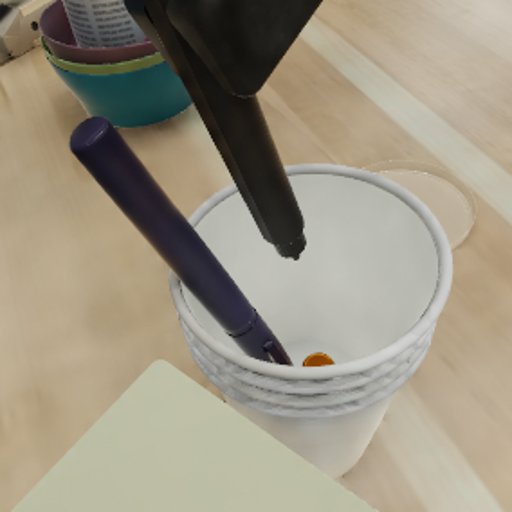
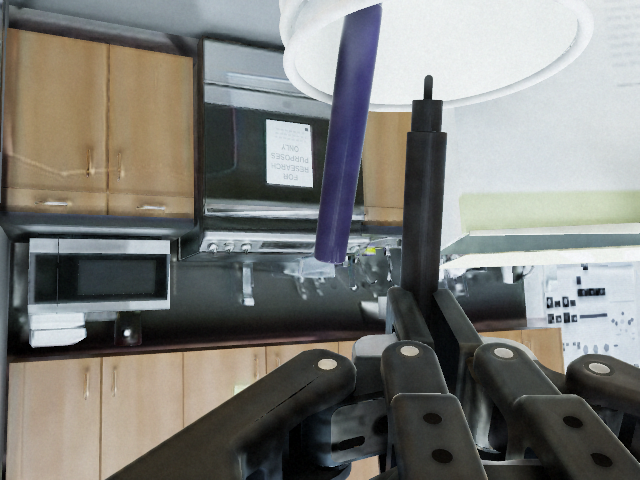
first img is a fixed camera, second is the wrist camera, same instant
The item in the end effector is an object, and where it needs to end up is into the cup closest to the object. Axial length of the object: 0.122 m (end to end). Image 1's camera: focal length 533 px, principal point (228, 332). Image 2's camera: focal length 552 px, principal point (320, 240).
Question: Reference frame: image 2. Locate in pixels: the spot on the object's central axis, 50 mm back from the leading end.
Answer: (419, 253)

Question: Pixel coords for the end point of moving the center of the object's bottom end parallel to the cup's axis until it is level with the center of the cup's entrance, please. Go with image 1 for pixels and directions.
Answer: (297, 262)

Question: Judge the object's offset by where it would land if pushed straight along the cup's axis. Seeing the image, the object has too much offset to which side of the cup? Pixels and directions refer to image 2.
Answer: The left

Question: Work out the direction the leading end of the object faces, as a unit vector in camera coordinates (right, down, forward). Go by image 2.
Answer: [0.02, -0.99, -0.17]

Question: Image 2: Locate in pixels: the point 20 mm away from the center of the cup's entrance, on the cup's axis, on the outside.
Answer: (436, 136)

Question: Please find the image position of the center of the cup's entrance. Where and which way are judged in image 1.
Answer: (305, 254)

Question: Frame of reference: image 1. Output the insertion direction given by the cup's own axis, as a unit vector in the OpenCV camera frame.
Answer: [0.12, 0.57, 0.81]

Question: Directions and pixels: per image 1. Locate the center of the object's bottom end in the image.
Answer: (296, 258)

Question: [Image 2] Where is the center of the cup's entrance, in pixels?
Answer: (431, 63)

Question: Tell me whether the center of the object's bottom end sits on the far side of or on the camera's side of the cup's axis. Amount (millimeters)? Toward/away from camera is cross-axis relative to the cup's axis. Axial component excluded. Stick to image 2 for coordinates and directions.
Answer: Far side, 3.6 mm

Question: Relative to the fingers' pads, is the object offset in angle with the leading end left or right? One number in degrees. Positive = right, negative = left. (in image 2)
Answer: 0

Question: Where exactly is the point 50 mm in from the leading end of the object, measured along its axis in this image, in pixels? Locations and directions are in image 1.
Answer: (237, 125)

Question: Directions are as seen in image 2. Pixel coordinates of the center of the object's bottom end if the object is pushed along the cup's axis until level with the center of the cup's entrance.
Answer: (428, 69)

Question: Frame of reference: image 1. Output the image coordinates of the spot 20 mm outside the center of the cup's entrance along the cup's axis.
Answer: (305, 199)

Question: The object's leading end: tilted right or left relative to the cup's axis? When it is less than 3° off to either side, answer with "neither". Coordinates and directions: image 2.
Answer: Right

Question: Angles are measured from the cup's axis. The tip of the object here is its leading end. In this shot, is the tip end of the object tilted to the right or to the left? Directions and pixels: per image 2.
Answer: It's tilted to the right.

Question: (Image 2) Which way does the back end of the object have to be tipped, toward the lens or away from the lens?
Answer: Toward the lens

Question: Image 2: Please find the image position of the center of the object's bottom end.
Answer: (428, 74)

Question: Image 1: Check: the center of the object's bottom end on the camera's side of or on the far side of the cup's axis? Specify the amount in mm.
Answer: Camera's side, 2.8 mm

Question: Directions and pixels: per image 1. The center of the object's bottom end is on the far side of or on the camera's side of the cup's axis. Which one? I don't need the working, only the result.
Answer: Camera's side
